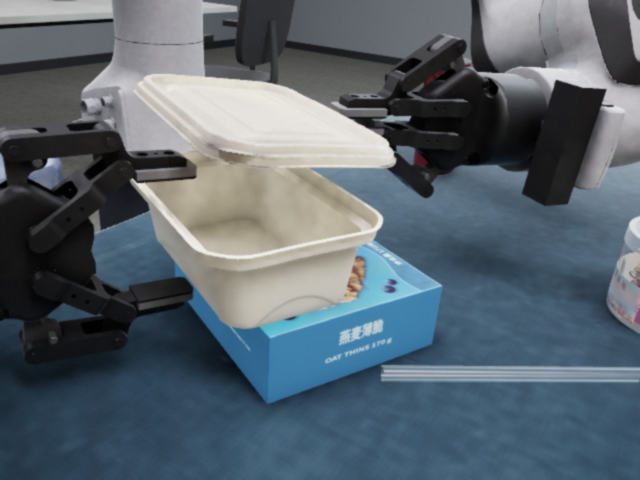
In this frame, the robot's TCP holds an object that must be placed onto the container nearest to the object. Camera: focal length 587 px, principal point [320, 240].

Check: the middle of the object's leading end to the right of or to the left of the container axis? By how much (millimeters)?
7 mm right
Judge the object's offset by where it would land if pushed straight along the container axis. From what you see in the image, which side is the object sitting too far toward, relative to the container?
The right
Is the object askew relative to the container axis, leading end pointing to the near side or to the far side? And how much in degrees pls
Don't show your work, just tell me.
1° to the near side
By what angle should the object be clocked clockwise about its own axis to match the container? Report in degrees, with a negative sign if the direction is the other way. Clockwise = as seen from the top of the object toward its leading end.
-2
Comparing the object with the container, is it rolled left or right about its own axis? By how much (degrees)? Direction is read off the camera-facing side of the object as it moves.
2° left
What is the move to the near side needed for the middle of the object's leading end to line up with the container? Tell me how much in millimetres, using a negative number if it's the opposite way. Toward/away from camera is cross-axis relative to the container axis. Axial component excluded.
+23
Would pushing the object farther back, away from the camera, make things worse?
Yes
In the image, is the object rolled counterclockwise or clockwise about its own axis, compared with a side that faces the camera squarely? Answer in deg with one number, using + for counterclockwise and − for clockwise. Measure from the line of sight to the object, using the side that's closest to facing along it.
+27
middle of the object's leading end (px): [257, 123]
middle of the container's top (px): [245, 189]
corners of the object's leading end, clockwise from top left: [123, 85], [281, 95], [417, 169], [216, 171]
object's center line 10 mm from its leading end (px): [259, 108]
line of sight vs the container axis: 69°
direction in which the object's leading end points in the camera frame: [-0.17, 0.90, 0.40]
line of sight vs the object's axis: 77°
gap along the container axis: 39 mm
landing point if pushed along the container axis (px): [256, 177]
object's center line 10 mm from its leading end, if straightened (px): [257, 108]
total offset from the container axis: 24 mm
